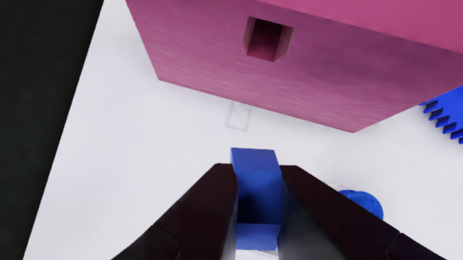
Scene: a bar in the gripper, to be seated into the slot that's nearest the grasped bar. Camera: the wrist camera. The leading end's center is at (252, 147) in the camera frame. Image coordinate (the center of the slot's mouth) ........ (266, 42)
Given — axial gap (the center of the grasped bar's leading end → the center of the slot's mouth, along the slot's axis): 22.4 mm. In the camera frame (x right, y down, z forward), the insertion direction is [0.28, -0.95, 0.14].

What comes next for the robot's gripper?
Tilt the bar's back end 15 degrees left, pivoting on its leading end. Move the bar 3.1 mm left and 2.7 mm toward the camera. Then guide it straight in.
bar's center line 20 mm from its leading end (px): (252, 243)
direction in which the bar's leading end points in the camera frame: [0.02, -0.98, 0.19]
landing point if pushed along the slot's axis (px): (279, 49)
